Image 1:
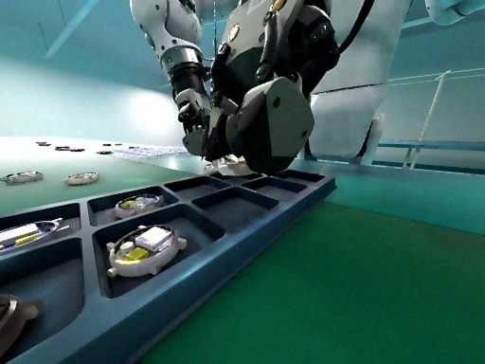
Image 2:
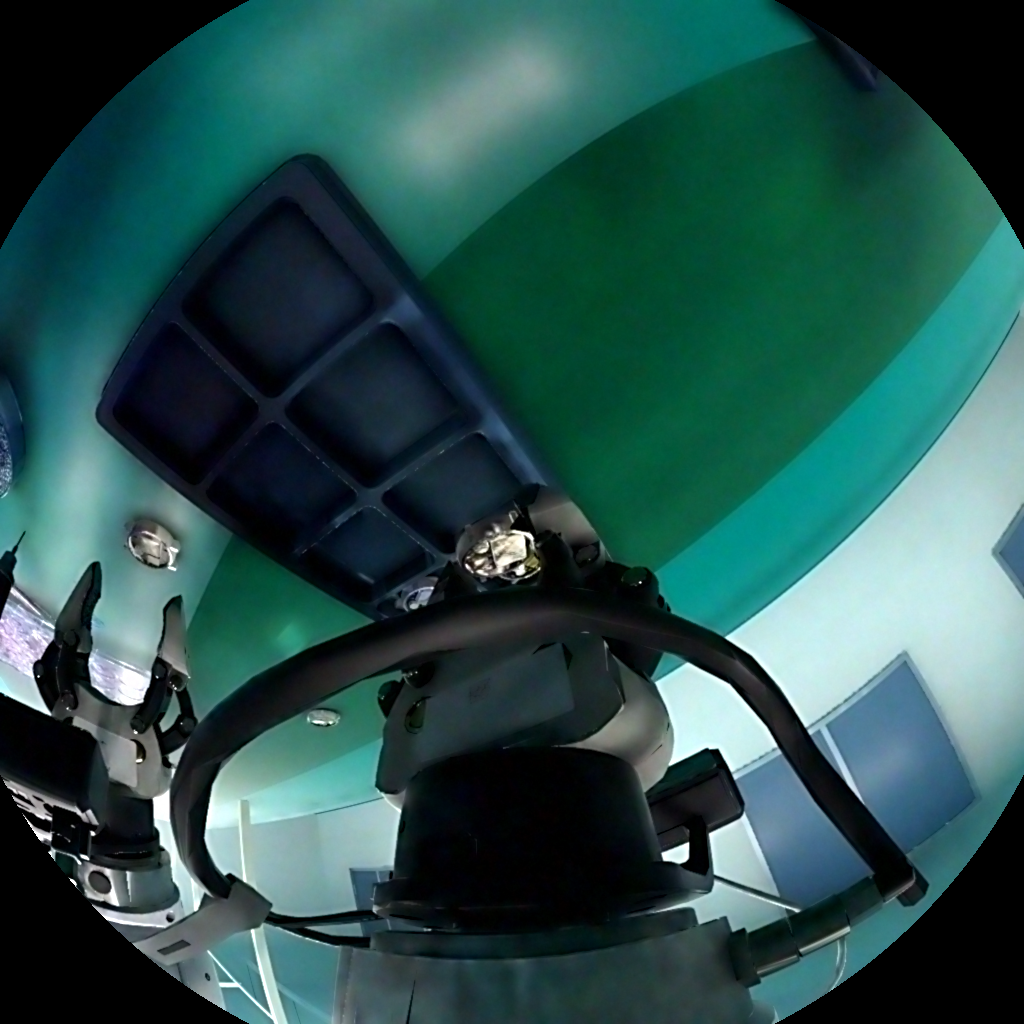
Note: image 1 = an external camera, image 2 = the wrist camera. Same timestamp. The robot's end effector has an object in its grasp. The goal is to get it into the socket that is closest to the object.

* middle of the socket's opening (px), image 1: [235, 201]
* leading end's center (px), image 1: [241, 168]
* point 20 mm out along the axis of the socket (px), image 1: [235, 181]
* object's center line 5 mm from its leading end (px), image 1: [241, 162]
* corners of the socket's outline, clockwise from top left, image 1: [189, 201], [236, 186], [282, 202], [234, 229]
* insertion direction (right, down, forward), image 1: [-0.01, 0.95, 0.30]
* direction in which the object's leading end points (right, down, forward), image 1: [0.10, 0.92, 0.39]
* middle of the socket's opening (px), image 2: [460, 500]
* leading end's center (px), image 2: [493, 538]
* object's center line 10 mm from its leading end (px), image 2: [499, 556]
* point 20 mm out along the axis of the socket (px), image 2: [466, 526]
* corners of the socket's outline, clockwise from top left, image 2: [376, 497], [478, 427], [536, 502], [447, 556]
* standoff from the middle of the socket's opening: 33.8 mm
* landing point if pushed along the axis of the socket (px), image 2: [479, 493]
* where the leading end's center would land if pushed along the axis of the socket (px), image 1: [241, 206]
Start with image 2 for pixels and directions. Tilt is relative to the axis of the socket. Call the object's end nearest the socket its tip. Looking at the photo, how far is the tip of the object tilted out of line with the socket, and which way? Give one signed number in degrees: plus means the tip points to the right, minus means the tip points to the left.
-3°
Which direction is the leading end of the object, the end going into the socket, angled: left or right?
left
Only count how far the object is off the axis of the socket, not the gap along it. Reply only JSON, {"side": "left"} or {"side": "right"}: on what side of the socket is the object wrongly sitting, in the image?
{"side": "right"}
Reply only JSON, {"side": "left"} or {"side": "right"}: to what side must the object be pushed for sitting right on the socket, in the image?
{"side": "left"}
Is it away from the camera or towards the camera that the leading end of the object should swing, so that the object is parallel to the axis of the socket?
away
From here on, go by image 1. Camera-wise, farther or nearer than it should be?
Nearer
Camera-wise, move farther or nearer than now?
Farther
